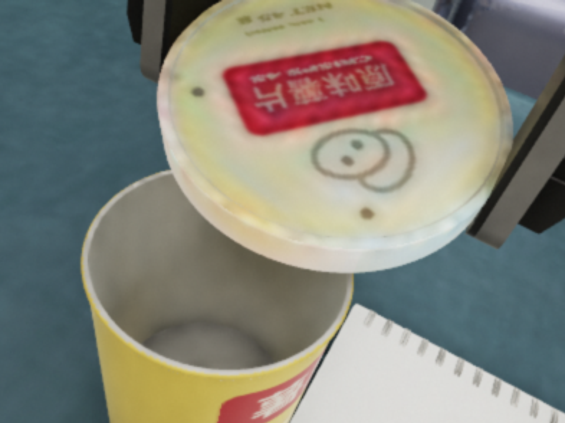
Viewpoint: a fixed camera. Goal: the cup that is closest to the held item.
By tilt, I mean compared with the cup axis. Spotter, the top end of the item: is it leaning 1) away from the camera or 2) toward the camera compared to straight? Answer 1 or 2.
2

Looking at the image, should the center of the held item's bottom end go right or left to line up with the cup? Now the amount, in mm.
Left, 16.8 mm

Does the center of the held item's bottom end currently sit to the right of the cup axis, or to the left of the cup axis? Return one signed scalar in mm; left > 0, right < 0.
-16.8

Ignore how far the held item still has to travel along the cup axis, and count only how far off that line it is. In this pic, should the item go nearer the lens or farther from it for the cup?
Nearer

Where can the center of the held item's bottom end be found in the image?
[332, 125]

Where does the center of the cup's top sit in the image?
[225, 254]

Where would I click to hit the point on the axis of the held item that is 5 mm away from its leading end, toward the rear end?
[335, 107]

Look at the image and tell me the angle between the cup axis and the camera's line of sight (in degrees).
41°

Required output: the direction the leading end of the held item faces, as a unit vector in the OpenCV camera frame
[-0.09, 0.44, 0.89]

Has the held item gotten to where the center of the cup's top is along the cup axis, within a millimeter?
No

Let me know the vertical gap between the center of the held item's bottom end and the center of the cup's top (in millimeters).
35.8 mm

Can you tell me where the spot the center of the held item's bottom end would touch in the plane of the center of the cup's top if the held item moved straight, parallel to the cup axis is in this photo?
[296, 237]

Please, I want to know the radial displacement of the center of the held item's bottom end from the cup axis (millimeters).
20.6 mm
